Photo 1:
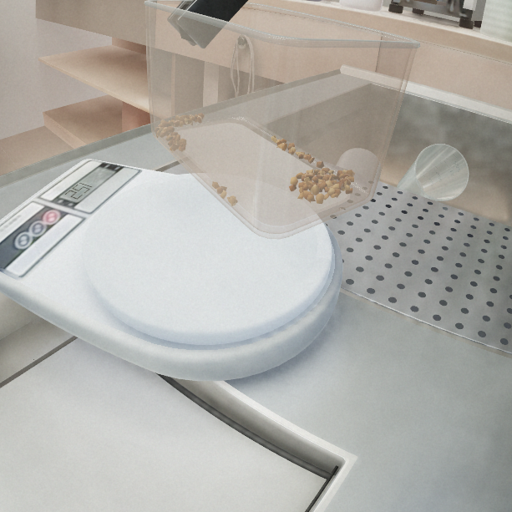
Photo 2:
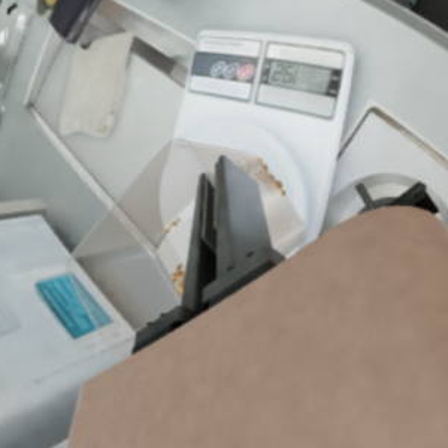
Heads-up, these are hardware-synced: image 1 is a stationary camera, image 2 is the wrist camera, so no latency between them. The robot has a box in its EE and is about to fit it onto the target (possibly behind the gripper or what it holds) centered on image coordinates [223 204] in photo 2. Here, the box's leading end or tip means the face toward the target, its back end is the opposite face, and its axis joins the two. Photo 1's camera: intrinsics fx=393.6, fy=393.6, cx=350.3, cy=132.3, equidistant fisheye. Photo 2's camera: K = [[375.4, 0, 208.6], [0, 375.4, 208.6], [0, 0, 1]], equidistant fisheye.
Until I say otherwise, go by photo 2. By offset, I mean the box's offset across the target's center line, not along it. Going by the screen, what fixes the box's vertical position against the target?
Bring it higher

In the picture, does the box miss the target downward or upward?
It misses downward in the picture.

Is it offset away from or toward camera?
Toward
